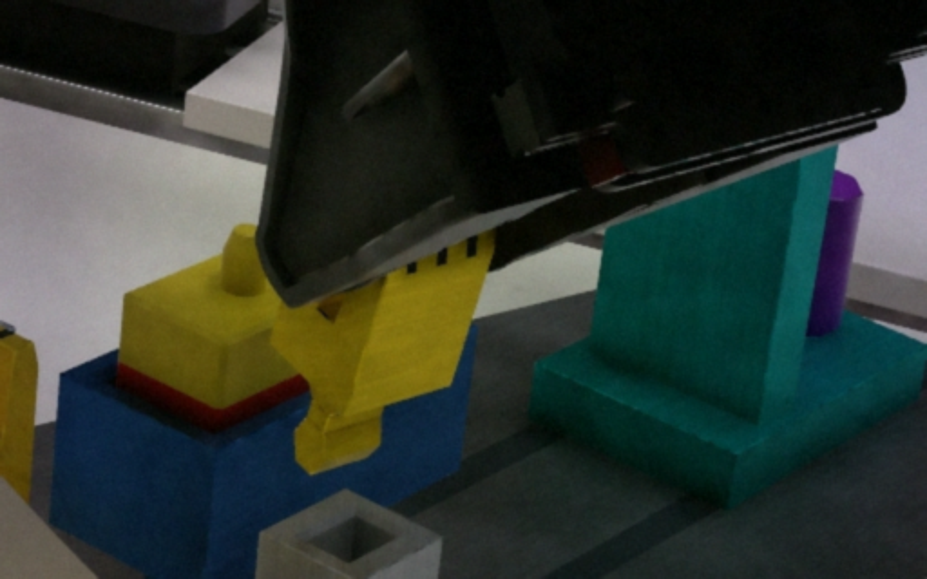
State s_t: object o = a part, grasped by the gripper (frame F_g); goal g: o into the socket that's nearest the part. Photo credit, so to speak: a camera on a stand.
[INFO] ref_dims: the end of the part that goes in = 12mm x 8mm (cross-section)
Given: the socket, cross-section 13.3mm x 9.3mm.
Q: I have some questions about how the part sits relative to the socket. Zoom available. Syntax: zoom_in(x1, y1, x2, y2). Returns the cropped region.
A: zoom_in(80, 99, 560, 579)
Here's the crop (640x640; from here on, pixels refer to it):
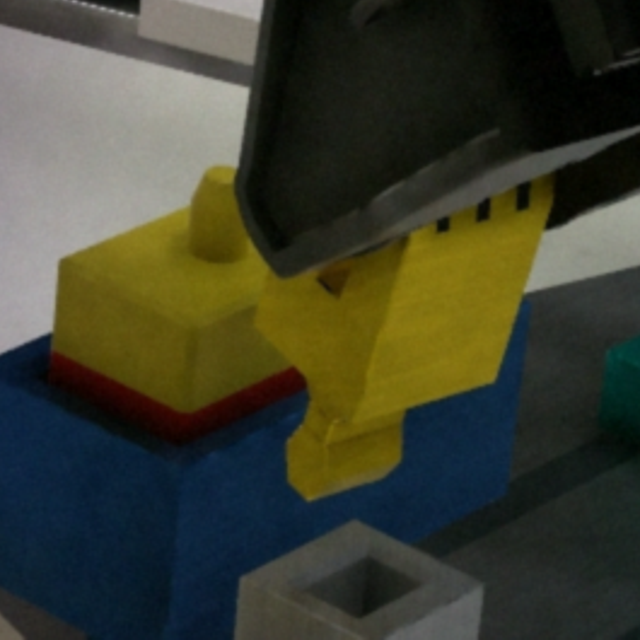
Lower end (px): (335, 480)
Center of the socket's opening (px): (363, 579)
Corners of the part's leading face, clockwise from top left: (283, 478), (360, 455), (387, 482), (309, 506)
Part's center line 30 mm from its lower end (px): (394, 284)
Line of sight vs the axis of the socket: 60°
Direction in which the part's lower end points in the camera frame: [-0.25, 0.79, 0.56]
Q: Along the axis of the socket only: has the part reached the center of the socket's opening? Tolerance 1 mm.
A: No
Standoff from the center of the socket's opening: 14 mm
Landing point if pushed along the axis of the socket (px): (323, 584)
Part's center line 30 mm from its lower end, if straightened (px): (360, 256)
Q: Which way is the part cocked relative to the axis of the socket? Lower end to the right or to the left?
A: Left
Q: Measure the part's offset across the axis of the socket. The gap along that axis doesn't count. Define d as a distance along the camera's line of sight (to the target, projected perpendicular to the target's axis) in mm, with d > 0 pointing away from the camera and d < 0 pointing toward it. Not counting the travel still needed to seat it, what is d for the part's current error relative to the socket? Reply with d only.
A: -2
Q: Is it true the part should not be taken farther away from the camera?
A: No
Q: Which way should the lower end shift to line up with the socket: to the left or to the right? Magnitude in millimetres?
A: Right, 5 mm
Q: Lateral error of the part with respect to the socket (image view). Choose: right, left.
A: Left
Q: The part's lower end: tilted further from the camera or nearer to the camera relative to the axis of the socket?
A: Further
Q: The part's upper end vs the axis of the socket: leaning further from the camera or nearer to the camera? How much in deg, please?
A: Nearer, 9°
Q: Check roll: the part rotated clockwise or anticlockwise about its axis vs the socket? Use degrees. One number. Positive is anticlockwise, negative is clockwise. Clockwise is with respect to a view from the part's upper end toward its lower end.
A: -11
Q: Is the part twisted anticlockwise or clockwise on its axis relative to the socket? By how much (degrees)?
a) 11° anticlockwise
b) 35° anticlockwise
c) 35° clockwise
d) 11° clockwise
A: d
